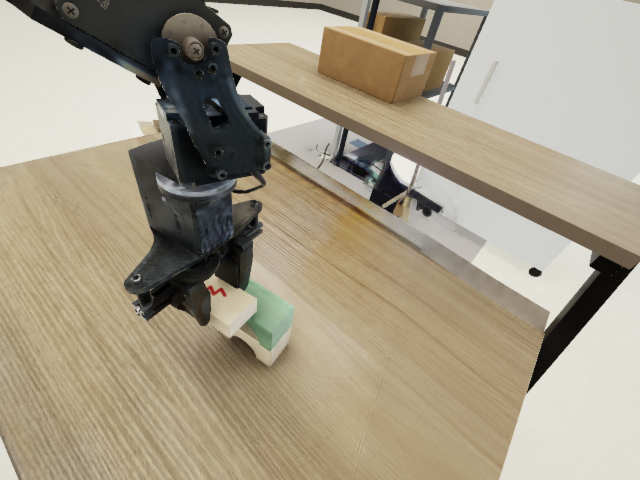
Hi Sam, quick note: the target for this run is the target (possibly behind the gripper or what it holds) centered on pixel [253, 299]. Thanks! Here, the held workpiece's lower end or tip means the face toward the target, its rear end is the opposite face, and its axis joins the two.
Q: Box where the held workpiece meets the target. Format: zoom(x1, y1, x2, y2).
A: zoom(120, 160, 410, 450)
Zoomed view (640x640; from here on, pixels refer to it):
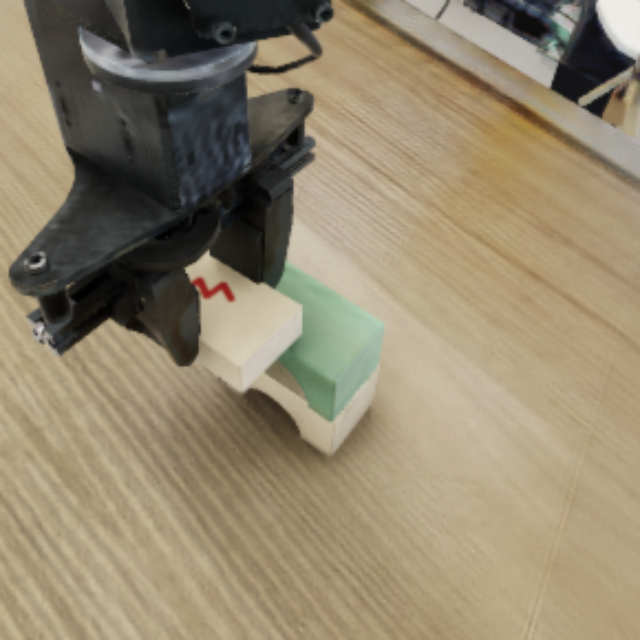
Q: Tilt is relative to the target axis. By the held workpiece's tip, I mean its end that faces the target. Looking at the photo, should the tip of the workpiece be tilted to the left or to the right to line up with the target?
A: To the left.
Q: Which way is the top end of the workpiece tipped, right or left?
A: It's tipped left.
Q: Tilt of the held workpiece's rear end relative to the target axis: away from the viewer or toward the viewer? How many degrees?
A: away, 3°
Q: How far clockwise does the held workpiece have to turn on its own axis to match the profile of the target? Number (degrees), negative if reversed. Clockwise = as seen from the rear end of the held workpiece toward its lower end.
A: 0
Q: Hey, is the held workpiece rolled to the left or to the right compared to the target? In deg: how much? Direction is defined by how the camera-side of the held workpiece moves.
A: 0°
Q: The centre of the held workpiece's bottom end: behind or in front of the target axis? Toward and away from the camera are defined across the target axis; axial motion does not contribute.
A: in front
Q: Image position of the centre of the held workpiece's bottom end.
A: (208, 318)
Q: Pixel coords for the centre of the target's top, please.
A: (294, 307)
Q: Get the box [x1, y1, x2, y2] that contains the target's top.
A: [200, 241, 387, 383]
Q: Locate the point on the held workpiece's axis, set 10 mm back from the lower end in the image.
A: (205, 300)
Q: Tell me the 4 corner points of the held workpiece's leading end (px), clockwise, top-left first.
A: (112, 304), (179, 255), (303, 332), (242, 394)
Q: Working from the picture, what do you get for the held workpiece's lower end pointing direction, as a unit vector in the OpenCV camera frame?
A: [-0.12, 0.76, 0.64]
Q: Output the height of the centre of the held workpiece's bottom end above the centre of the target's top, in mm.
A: 2 mm
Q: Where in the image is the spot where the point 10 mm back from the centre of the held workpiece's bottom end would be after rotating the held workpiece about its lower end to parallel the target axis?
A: (206, 301)
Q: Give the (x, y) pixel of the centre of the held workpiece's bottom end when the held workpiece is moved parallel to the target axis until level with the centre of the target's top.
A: (208, 322)
